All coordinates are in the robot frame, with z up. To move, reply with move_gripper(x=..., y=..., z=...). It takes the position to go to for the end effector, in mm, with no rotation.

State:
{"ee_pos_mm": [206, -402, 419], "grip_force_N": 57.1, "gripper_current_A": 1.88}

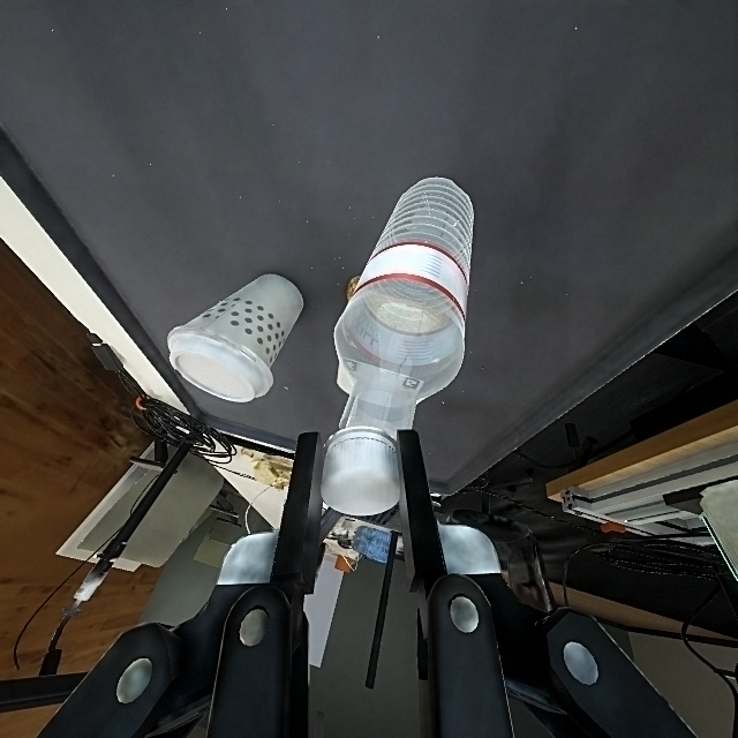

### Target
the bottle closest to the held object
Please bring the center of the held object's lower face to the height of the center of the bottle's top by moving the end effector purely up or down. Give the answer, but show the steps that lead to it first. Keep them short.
Now at [206, -402, 419]
Move by [0, 0, -6]
x: 206 + 0 = 206
y: -402 + 0 = -402
z: 419 - 6 = 413
=> move_gripper(x=206, y=-402, z=413)
